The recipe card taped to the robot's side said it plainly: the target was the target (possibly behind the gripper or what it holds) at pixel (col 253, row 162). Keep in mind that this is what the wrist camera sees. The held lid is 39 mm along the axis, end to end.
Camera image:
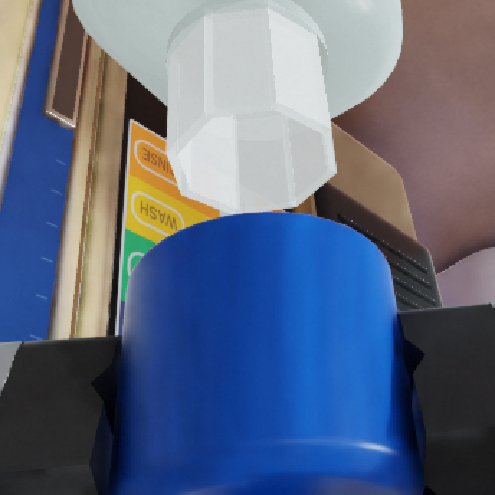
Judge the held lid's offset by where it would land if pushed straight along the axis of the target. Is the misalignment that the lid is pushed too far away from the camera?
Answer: No

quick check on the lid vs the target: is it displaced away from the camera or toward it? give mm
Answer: toward the camera, 5.5 mm
